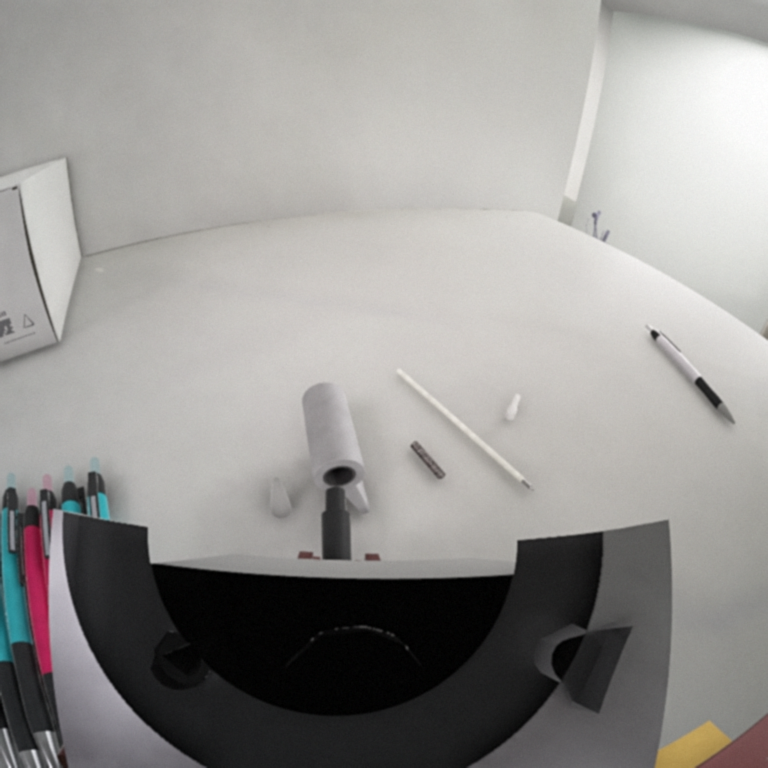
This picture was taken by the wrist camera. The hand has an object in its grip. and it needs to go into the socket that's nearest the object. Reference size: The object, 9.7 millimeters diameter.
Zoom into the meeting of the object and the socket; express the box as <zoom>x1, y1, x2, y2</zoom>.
<zoom>260, 450, 430, 620</zoom>
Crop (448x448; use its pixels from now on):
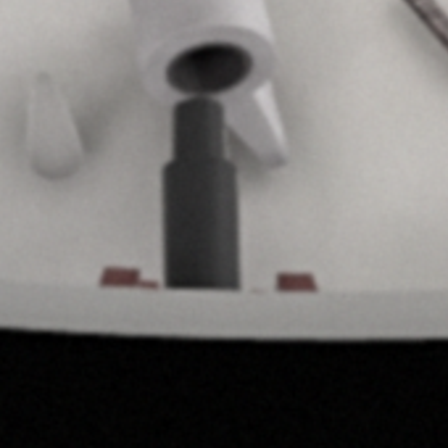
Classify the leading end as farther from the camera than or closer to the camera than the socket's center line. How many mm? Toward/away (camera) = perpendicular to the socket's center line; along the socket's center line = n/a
closer, 5 mm
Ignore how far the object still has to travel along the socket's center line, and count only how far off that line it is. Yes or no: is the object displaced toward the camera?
Yes
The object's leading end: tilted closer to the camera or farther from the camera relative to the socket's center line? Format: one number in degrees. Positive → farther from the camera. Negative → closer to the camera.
-4
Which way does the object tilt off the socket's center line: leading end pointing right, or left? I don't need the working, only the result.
right
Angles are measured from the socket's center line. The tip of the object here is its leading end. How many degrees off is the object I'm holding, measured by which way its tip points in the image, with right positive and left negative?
9°
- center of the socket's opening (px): [209, 69]
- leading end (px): [198, 111]
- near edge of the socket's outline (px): [205, 46]
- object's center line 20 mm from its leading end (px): [201, 255]
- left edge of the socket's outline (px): [172, 76]
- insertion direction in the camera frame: [-0.24, -0.62, 0.75]
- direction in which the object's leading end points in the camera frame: [-0.08, -0.69, 0.72]
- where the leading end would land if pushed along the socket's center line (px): [185, 49]
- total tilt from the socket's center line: 10°
